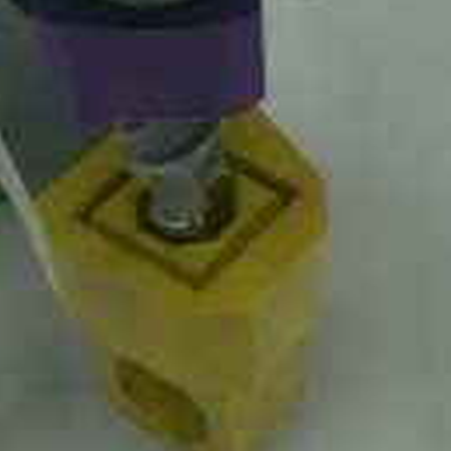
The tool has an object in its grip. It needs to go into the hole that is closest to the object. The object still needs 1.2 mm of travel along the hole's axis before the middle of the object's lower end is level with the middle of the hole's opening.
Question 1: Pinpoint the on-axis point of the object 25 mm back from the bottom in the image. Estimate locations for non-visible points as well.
[159, 43]
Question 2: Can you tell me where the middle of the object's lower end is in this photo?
[181, 223]
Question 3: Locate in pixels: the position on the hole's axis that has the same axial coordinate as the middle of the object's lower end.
[184, 196]
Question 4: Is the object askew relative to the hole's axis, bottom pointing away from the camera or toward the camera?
toward
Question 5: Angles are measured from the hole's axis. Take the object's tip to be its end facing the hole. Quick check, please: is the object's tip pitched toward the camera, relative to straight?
Yes
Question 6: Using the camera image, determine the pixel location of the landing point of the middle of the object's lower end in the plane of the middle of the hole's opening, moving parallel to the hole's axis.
[182, 230]
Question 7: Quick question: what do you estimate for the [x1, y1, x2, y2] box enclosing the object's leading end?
[154, 205, 208, 242]
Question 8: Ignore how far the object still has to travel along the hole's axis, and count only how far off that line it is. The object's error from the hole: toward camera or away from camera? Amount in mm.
Toward camera, 4.3 mm.
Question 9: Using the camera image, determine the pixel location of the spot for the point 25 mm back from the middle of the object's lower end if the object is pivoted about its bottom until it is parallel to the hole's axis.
[161, 55]
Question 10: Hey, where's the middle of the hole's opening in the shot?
[185, 203]
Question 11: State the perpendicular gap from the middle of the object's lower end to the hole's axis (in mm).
4.4 mm
